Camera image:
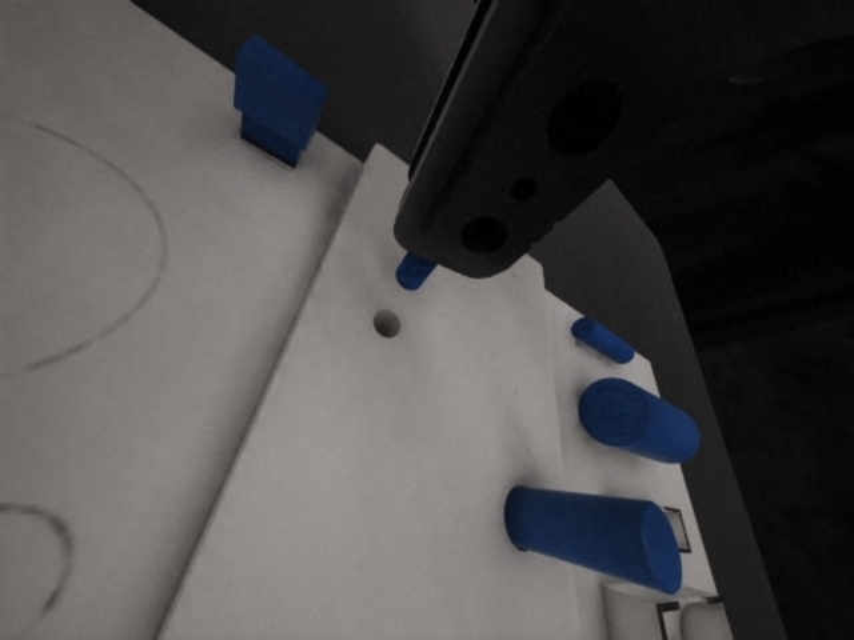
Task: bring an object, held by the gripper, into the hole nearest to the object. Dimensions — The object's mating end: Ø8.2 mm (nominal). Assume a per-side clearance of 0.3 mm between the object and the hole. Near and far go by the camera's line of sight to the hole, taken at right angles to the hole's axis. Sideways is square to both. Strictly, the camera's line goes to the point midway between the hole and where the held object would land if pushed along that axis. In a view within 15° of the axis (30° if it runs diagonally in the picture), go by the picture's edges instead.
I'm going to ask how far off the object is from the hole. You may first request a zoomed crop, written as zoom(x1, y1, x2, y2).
zoom(310, 230, 450, 370)
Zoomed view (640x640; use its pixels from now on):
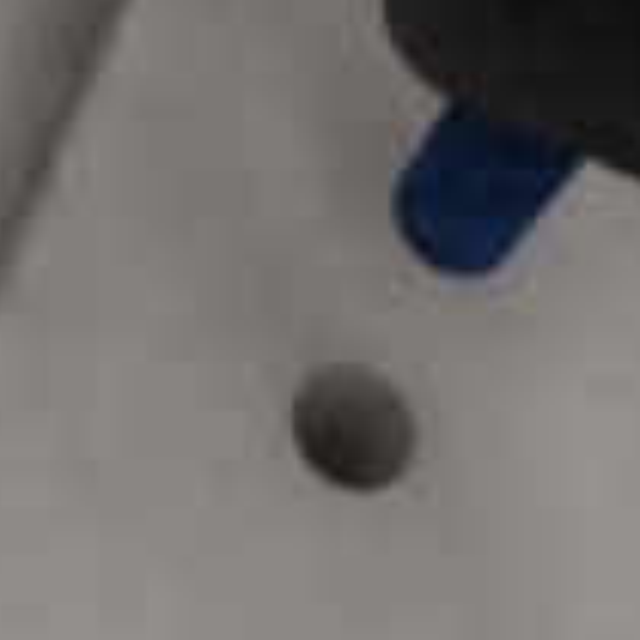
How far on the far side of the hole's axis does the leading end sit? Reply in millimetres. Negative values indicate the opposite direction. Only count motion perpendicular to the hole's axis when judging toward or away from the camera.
7.6
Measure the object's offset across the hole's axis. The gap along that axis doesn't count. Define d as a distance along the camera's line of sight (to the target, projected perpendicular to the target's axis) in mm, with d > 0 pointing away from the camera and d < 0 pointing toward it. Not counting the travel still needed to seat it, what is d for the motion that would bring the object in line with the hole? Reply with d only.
-7.6
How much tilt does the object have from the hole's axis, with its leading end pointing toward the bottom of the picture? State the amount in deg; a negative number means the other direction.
8
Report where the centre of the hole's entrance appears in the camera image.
[355, 425]
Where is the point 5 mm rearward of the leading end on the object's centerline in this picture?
[481, 178]
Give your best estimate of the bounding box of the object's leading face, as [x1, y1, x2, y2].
[388, 169, 508, 279]
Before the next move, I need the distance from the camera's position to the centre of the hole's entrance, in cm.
8.4 cm
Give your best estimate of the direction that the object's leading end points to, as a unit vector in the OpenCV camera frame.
[-0.42, 0.42, 0.80]
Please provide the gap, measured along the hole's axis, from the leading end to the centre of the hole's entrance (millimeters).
11.2 mm
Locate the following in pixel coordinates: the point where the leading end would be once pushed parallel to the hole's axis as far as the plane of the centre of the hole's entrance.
[366, 298]
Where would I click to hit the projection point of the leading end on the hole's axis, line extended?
[443, 361]
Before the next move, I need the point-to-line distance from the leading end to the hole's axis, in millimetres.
9.8 mm
